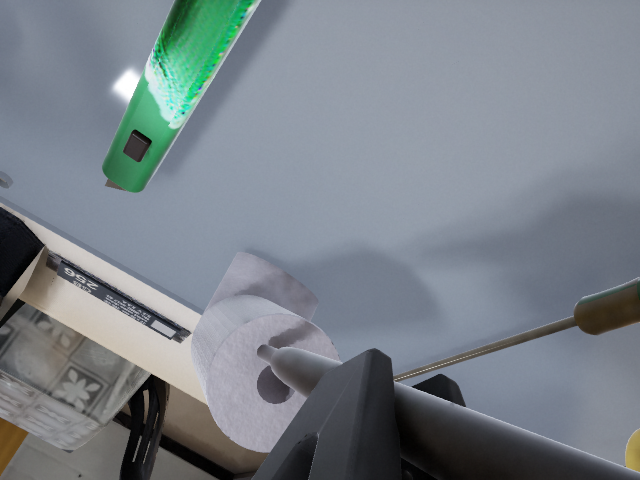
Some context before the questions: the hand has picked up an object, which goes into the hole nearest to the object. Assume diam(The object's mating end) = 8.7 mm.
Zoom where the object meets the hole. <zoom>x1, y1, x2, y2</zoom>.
<zoom>170, 250, 370, 450</zoom>
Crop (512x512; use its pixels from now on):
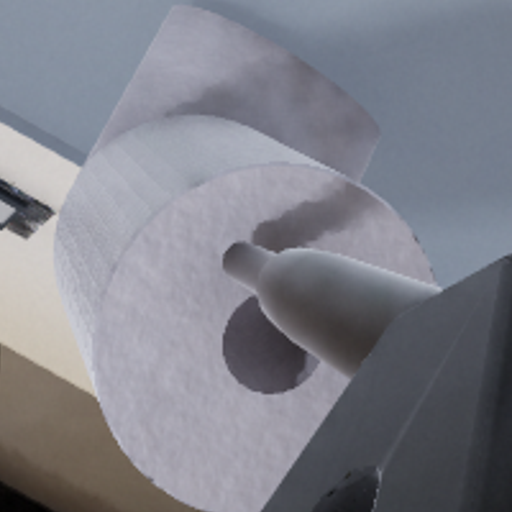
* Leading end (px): (241, 261)
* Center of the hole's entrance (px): (274, 341)
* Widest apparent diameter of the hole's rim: 106 px
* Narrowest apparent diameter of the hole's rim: 99 px
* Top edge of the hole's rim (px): (274, 289)
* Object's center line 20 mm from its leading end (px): (302, 291)
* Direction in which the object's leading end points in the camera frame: [-0.35, 0.04, 0.94]
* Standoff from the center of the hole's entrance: 3.1 mm
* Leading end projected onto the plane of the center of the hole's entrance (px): (236, 256)
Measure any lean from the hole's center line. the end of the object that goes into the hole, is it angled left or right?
left
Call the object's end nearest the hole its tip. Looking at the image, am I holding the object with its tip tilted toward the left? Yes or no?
Yes
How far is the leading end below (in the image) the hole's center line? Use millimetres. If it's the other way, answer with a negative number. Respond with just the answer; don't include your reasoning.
-8.9
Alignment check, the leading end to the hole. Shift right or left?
Right
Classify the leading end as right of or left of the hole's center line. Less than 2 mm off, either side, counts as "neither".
Left
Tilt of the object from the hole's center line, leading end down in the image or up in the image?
Down
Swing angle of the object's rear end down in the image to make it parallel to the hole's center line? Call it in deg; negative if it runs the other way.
2
